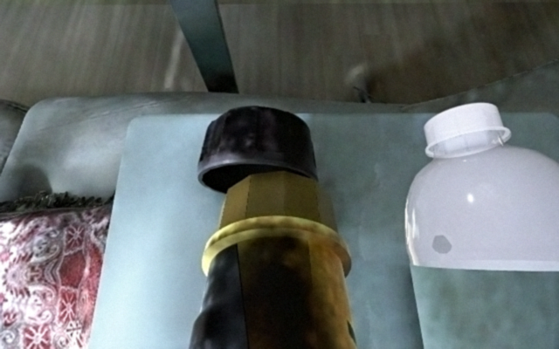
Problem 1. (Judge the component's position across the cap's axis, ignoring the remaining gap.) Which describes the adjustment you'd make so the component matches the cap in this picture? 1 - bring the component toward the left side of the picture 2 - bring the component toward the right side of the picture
1

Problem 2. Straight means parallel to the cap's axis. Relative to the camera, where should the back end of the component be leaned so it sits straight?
Away from the camera

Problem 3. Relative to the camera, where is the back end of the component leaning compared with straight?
Toward the camera
